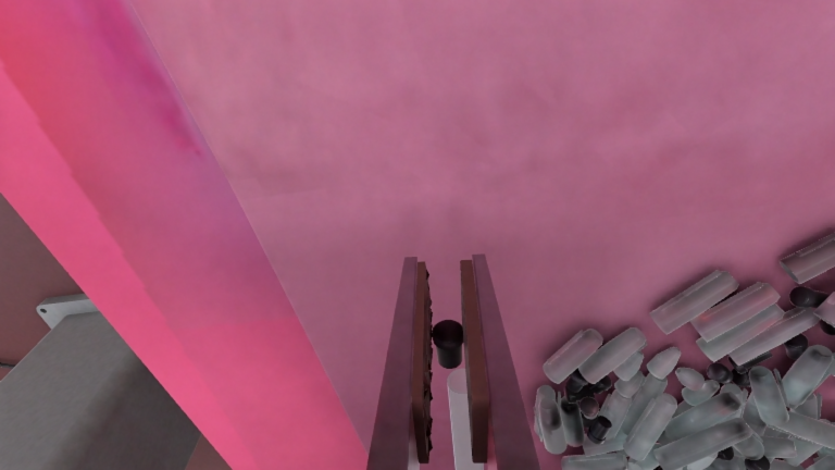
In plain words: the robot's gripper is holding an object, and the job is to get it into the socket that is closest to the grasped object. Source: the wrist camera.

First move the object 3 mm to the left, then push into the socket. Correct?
Not yet. That move goes the wrong way. Swing the object's rear end 4° further from the camera, pivoting on its leading end. Shift the object 3 mm to the right. Then push it straight in.
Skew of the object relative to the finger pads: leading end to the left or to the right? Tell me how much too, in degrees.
1° right
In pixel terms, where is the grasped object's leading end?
(450, 358)
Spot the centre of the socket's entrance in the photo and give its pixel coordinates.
(463, 380)
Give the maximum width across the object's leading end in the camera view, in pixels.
25
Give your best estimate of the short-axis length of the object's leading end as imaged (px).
20
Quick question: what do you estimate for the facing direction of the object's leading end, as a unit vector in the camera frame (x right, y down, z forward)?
[0.09, 0.81, 0.57]
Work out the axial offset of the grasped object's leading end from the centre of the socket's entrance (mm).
9
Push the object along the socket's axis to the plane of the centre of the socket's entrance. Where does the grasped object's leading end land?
(452, 381)
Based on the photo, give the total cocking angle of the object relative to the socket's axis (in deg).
4
